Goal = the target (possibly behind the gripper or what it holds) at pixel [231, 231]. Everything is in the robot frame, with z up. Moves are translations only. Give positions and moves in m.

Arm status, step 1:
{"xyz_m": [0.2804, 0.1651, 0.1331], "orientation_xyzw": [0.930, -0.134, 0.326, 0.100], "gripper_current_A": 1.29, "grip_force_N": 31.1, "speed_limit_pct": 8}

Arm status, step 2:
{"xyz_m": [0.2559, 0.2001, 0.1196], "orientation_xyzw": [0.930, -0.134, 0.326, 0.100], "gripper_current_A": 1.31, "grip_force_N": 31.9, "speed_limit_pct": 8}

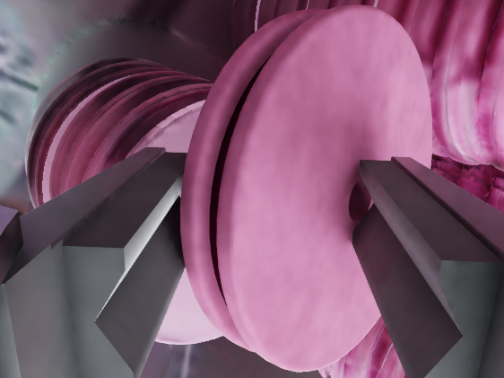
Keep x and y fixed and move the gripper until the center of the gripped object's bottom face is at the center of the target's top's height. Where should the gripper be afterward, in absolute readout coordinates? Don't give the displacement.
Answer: [0.2559, 0.2001, 0.0892]
